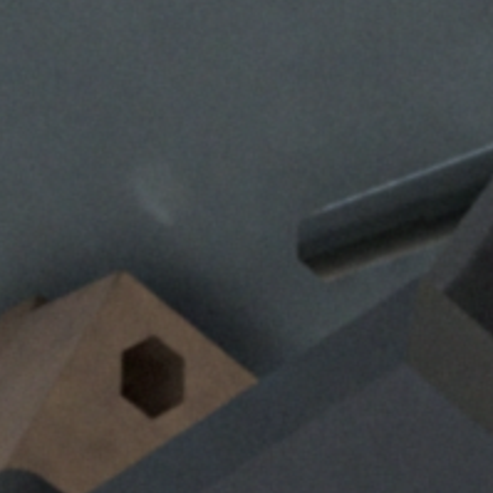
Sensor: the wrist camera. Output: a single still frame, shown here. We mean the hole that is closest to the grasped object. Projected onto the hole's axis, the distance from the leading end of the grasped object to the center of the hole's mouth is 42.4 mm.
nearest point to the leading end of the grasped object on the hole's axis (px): x=363, y=290
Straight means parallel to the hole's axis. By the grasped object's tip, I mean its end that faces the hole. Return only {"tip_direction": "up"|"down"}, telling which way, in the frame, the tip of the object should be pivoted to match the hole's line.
{"tip_direction": "down"}
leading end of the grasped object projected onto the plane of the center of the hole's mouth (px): x=113, y=337
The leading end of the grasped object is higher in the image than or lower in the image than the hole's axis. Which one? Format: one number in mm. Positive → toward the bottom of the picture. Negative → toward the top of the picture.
-7
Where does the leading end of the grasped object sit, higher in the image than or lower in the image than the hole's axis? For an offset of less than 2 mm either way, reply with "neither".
higher
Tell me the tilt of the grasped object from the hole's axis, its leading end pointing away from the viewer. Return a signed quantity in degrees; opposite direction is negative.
4
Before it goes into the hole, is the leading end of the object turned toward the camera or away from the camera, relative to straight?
away
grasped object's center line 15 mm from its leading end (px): x=401, y=217
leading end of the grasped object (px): x=322, y=245
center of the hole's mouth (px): x=153, y=376
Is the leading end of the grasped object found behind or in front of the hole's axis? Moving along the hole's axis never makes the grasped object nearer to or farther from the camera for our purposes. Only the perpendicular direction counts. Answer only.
in front
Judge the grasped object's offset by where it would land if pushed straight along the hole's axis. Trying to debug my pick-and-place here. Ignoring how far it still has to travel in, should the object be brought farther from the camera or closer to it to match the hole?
Farther
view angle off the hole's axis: 37°
